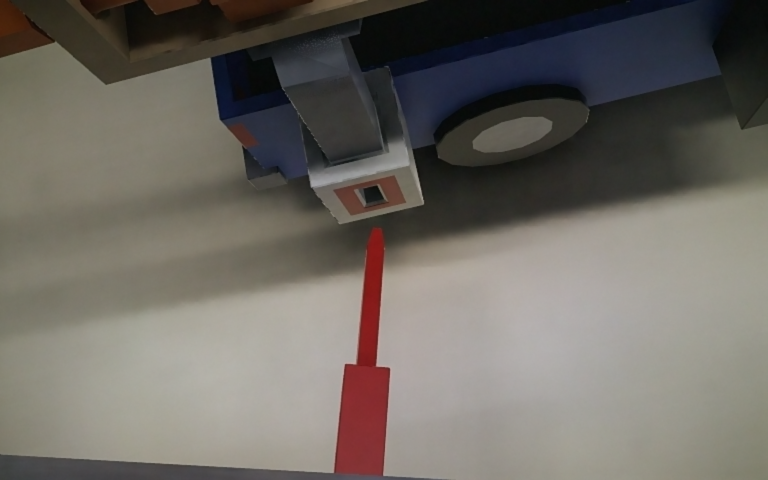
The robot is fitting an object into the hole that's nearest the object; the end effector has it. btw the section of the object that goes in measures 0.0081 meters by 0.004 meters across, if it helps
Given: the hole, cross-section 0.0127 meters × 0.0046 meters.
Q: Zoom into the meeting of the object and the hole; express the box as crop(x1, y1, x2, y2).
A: crop(240, 150, 470, 380)
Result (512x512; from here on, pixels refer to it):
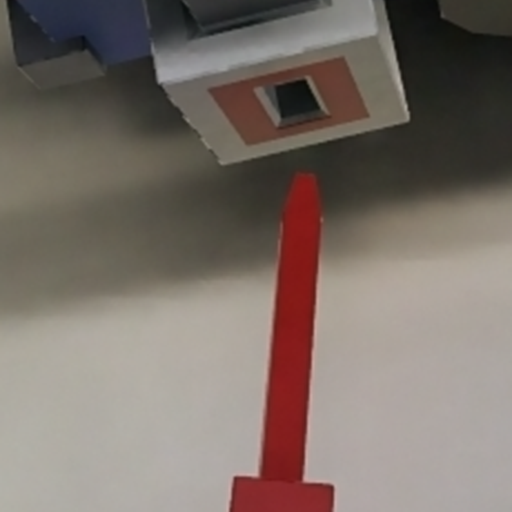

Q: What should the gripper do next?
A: Tilt the object's rear end 14° to the right and 14° further from the camera, pivoting on its leading end. Twist it 14° anticlockwise, as seen from its rear end. Move the object 4 mm nearer to the camera. Then push it straight in.

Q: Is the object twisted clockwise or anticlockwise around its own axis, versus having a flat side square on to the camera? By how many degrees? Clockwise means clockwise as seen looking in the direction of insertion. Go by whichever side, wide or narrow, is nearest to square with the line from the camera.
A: clockwise, 2°

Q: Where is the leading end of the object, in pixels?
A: (303, 186)

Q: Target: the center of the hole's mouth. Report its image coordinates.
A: (292, 102)

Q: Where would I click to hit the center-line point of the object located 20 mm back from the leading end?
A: (288, 361)

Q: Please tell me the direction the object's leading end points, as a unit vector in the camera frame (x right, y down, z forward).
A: [0.07, -0.88, 0.48]

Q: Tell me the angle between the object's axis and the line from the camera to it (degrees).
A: 61°

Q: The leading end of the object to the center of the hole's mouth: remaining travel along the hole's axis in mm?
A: 8 mm

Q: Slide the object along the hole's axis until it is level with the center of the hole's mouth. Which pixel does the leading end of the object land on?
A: (289, 113)
